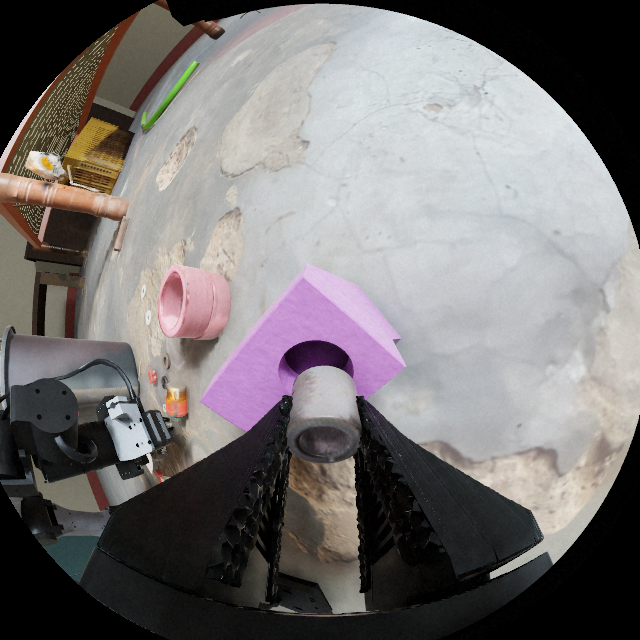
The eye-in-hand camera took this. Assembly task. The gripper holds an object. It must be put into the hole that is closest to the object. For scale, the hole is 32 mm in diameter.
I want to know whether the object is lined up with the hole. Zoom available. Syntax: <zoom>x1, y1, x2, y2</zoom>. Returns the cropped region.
<zoom>250, 300, 410, 460</zoom>
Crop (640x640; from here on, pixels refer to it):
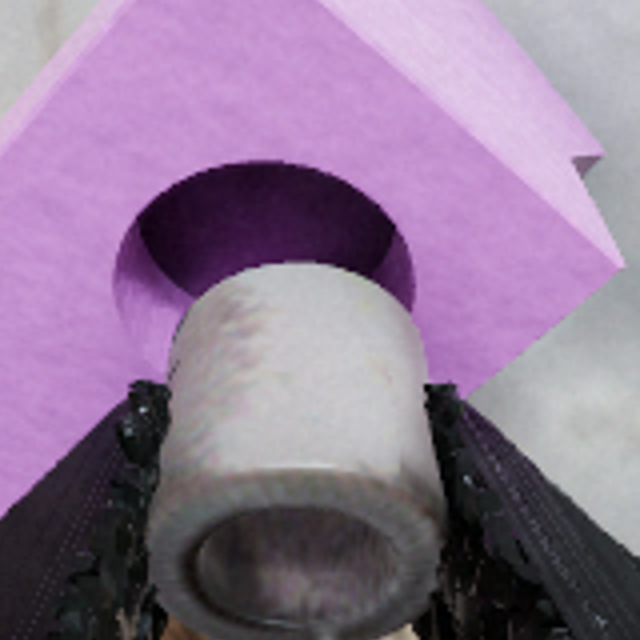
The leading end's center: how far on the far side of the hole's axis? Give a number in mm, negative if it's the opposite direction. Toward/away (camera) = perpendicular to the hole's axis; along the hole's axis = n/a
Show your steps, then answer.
Leading end at (296, 363), hole at (263, 295)
Gap along the axis ≈ 1.1 mm
Pushed straight in, it lands at (296, 357)
Its miss has a component of 61.5 px to the far side
Scale that way ≈ 7.36 px/mm
Offset = 61.5 / 7.36 = 8.4 mm
So: 8.4
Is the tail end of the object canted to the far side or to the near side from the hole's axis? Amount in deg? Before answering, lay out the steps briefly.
If it were straight, the object would be seen about 39° from end-on
It's seen about 40° from end-on
Its tail end leans 40 - 39 = 1° to the far side, so its leading end points to the near side
So: 1° to the far side
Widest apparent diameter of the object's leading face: 253 px
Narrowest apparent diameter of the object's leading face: 192 px
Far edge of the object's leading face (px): (294, 452)
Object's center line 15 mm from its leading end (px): (296, 460)
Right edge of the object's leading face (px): (423, 363)
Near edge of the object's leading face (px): (299, 258)
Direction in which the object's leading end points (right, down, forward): [0.01, -0.40, 0.92]
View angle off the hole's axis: 35°
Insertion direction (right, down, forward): [0.01, -0.38, 0.92]
